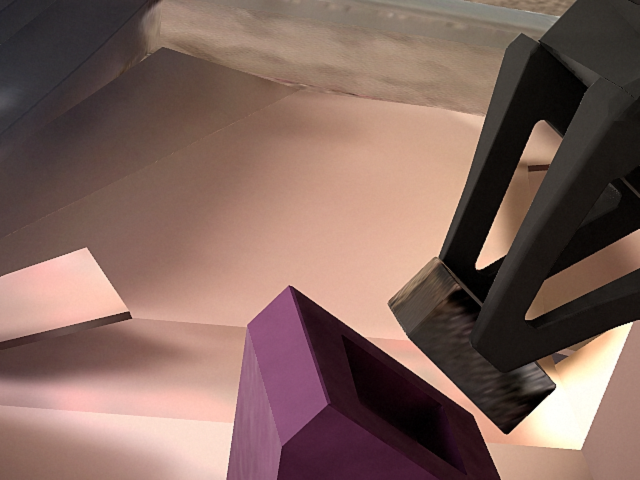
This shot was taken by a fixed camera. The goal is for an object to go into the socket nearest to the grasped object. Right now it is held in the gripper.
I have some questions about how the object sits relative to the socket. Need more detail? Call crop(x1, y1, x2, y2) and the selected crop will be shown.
crop(250, 170, 560, 480)
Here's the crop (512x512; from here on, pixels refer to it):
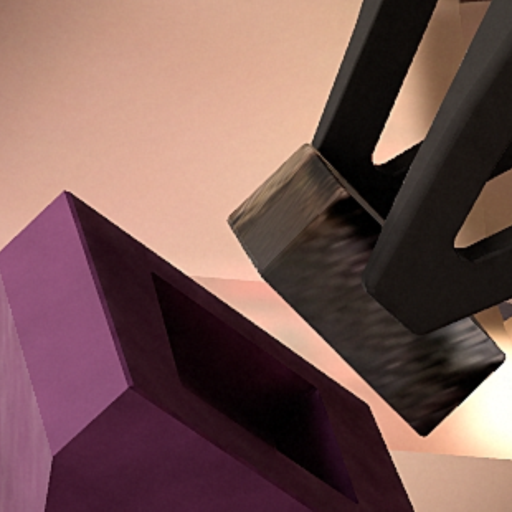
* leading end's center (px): (321, 328)
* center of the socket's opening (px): (253, 387)
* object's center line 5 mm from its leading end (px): (342, 308)
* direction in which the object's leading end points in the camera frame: [-0.72, 0.69, 0.08]
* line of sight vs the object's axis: 85°
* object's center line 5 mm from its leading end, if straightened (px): (342, 309)
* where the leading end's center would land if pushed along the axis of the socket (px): (253, 389)

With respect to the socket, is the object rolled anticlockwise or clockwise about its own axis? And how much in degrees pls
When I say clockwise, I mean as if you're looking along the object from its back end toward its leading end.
11° clockwise

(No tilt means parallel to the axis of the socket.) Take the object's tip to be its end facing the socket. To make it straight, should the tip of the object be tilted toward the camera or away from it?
The tip should be tilted 11° away from the camera.

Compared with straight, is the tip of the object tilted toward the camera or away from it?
The tip is tilted 11° toward the camera.

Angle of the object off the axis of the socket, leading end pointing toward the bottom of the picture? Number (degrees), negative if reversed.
1

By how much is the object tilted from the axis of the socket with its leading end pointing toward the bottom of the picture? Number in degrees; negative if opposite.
1

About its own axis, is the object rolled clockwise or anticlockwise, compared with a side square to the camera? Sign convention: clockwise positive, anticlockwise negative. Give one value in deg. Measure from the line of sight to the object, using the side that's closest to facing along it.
-27

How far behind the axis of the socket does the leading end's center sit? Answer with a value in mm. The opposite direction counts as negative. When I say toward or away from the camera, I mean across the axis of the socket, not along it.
-1
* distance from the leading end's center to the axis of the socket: 1 mm
